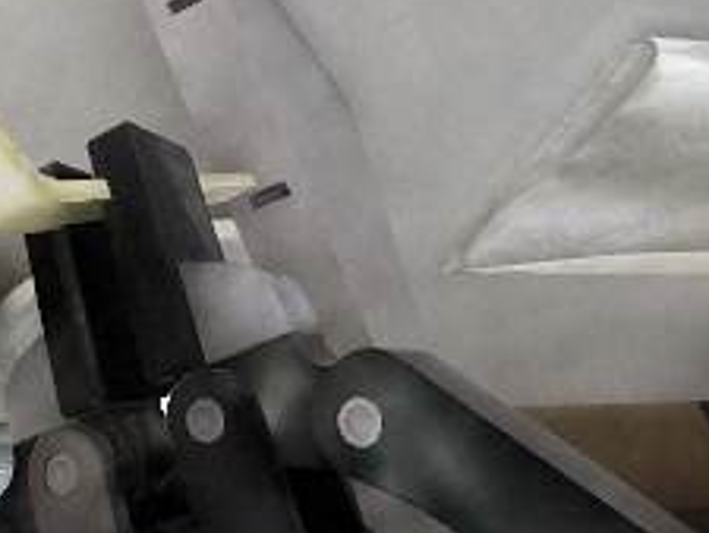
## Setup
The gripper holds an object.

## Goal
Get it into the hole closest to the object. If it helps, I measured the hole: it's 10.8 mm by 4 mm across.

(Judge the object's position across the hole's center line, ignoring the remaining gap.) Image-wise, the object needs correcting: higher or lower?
Lower
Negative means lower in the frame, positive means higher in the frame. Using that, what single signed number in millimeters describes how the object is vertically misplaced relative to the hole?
+3 mm
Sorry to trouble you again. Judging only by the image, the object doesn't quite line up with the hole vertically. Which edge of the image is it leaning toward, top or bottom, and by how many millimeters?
Top, 3 mm
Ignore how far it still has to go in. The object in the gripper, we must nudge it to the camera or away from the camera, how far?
To the camera, 4 mm.
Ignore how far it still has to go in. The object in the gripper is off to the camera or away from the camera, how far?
Away from the camera, 4 mm.
